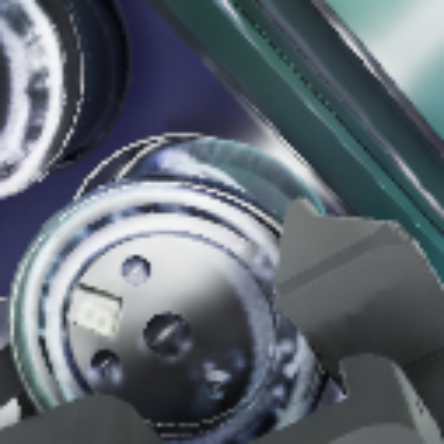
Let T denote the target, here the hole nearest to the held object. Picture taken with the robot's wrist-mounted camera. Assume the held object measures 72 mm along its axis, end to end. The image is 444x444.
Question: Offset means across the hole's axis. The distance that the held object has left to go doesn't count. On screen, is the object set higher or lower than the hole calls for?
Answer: higher

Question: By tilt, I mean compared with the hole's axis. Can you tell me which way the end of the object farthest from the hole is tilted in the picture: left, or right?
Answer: Right

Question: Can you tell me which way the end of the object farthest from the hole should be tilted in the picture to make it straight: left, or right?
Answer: Left
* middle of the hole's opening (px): (182, 256)
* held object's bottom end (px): (212, 257)
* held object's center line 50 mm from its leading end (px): (183, 308)
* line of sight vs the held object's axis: 17°
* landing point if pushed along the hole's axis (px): (217, 251)
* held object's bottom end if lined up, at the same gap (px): (177, 262)
